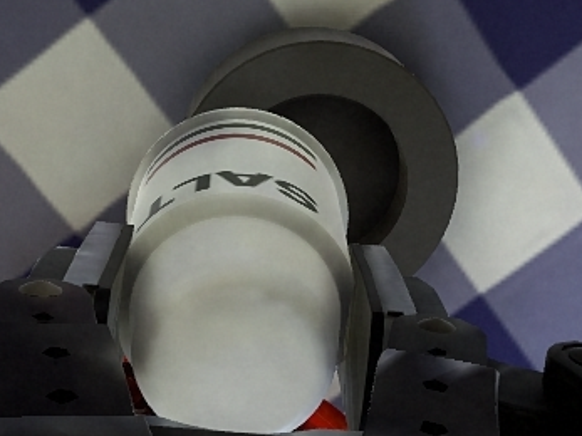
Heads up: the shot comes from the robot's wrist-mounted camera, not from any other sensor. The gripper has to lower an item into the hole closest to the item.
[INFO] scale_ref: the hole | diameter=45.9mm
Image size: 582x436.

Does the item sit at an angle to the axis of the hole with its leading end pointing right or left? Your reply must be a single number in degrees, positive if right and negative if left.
1
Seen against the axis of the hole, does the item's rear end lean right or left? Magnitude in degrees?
Left, 1°
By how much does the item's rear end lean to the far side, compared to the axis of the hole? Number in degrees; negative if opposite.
0
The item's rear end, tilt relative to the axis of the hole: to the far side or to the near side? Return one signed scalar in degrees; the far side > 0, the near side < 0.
0
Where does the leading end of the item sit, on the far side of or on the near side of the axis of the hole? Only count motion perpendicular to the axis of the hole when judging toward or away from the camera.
Near side
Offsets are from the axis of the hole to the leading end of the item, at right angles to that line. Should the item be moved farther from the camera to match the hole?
Yes
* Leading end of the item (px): [237, 214]
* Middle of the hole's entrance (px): [317, 184]
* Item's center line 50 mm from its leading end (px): [235, 307]
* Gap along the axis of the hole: 46.0 mm
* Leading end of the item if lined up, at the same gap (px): [337, 243]
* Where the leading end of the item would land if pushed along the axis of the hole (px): [234, 159]
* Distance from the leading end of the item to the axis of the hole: 21.9 mm
